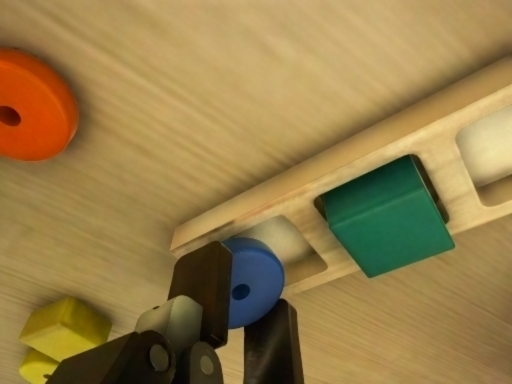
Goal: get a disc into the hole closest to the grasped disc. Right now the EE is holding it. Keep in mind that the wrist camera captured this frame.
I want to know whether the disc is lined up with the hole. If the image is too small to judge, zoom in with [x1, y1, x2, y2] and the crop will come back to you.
[40, 84, 340, 384]
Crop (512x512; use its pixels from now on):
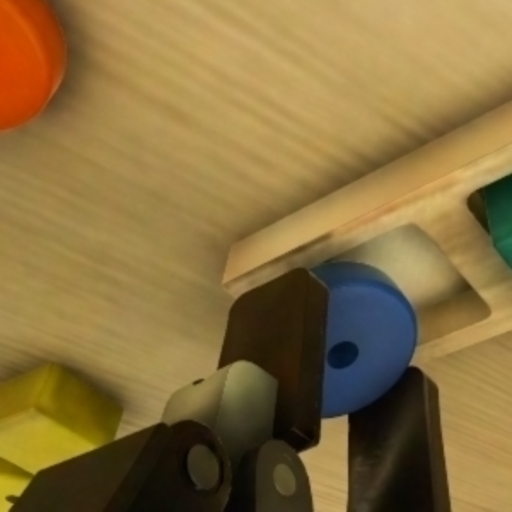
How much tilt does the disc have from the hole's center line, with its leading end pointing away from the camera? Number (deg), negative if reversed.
16
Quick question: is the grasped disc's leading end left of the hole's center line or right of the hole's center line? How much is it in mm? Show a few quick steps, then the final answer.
Leading end at [328, 328], hole at [388, 300]
Gap along the axis ≈ 8.9 mm
Pushed straight in, it lands at [330, 298]
Its miss has a component of 57.2 px left
Scale that way ≈ 4.08 px/mm
Offset = 57.2 / 4.08 = 14.0 mm
Answer: 14.0 mm left
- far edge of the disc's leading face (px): [335, 388]
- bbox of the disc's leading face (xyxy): [248, 258, 402, 392]
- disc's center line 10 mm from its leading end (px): [342, 354]
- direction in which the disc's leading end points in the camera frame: [-0.35, -0.41, 0.84]
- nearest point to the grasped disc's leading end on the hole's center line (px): [388, 330]
